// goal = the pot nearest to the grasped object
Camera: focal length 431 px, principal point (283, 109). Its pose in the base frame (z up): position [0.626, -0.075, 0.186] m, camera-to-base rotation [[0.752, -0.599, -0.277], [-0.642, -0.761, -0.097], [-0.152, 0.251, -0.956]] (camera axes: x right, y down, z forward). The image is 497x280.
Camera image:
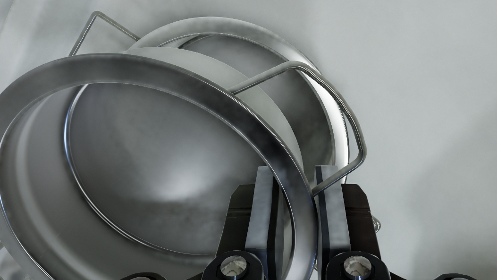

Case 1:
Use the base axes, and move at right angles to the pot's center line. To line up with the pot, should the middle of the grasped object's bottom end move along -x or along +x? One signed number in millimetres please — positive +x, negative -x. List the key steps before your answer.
Move right ≈ 7.6 mm, along [0.76, -0.65, 0.00]
Move toward the bottom of the picture ≈ 0.5 mm, along [-0.65, -0.76, 0.00]
x: 7.6 × 0.76 + 0.5 × -0.65 = 5.5 mm
Answer: 5.5

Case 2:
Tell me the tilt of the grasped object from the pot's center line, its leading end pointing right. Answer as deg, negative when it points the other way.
0

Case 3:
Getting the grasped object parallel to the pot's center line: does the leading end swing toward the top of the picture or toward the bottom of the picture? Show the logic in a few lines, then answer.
Leading end at (180, 165)
30 mm back along its center line: (141, 224)
If it were straight, that would be at (138, 206)
The difference has a component of 18.4 px toward the bottom of the picture
At about 3.31 px/mm, that's 18.4 / 3.31 = 5.6 mm
Its back end leans asin(5.6 / 30) = 11° that way, so its leading end points toward the top of the picture
Answer: Down

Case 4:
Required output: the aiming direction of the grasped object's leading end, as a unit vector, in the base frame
[0.11, 0.15, -0.98]

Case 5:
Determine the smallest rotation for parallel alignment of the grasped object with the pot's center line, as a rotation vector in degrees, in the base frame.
[-8, 7, 0]

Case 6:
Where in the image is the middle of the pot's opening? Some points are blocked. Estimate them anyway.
(216, 151)

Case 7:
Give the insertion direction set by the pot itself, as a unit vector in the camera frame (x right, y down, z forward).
[0.15, -0.25, 0.96]

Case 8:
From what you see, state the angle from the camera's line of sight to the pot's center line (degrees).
27°

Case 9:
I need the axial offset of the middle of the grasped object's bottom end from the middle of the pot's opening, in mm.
15.9 mm

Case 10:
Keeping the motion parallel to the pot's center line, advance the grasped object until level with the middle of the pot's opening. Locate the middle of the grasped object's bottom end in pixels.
(196, 149)
